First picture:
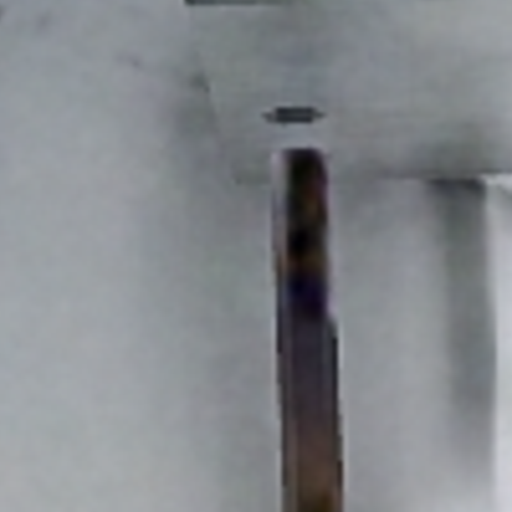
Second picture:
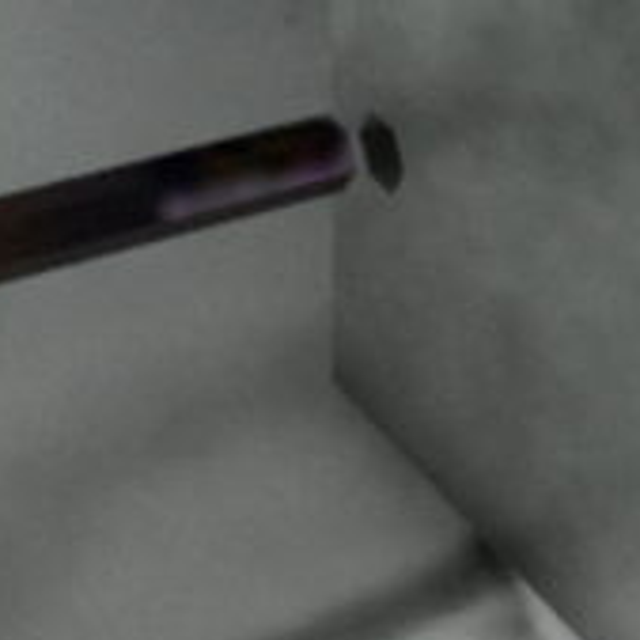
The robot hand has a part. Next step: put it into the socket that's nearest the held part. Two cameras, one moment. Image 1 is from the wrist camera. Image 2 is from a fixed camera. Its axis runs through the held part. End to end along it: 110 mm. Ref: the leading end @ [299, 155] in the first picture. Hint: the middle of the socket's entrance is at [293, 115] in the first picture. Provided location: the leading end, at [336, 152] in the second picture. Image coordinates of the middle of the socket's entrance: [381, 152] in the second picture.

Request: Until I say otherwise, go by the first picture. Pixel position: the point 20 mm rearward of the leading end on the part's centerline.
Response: [308, 375]
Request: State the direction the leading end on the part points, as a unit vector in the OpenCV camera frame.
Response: [-0.04, -1.00, 0.07]
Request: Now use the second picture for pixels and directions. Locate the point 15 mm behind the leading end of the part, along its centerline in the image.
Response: [150, 200]
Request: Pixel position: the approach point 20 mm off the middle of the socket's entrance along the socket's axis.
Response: [137, 234]
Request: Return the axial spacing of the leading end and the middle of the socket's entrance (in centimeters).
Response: 0.4
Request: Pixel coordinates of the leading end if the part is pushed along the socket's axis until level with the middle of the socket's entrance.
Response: [384, 136]
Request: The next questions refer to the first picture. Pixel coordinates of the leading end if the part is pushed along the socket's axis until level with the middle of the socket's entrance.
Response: [297, 110]
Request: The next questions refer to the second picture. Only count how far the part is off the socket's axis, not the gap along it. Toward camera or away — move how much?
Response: 1 mm away from the camera.
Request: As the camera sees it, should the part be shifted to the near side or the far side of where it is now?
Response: the far side
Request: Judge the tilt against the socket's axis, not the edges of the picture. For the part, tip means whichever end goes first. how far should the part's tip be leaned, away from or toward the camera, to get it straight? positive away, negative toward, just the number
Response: -3°
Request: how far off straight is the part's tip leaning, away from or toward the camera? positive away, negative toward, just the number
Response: +3°
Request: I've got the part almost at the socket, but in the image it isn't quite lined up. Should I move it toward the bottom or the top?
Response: bottom
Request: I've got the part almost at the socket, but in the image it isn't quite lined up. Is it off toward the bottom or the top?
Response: top
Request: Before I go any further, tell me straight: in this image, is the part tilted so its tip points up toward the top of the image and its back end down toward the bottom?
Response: No
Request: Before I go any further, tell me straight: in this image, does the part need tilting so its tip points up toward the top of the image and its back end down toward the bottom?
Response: Yes
